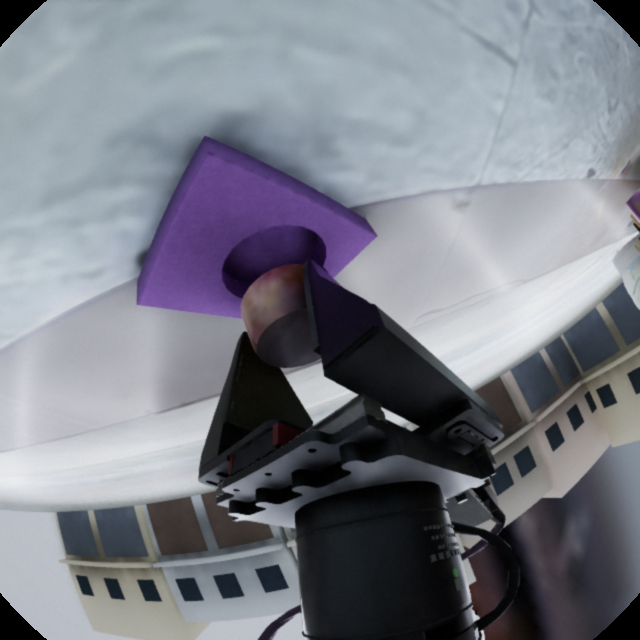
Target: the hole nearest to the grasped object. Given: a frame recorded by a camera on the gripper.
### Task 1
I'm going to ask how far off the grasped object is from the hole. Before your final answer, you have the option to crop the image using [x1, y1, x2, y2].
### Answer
[170, 170, 390, 390]
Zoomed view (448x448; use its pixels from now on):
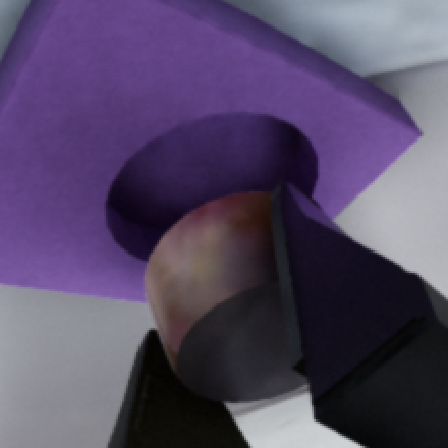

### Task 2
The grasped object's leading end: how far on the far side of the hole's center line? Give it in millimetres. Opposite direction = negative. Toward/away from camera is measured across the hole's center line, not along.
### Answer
20.0

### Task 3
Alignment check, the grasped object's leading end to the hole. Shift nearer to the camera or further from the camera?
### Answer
nearer

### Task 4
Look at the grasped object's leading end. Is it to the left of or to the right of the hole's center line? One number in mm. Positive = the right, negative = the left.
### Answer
0.2

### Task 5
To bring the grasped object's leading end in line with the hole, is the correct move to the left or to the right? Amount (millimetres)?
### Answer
left, 0.2 mm

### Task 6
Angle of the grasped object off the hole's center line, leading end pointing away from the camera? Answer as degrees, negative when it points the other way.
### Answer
10

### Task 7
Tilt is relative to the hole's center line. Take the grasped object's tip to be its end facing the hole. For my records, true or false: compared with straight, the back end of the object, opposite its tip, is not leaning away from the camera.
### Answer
True
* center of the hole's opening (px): (215, 198)
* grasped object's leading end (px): (240, 265)
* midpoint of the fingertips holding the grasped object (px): (247, 287)
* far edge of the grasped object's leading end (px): (260, 321)
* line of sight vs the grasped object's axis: 47°
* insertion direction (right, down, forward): [-0.35, -0.82, 0.46]
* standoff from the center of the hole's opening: 9.6 mm
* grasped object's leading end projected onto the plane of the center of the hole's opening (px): (230, 240)
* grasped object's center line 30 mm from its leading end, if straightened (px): (274, 357)
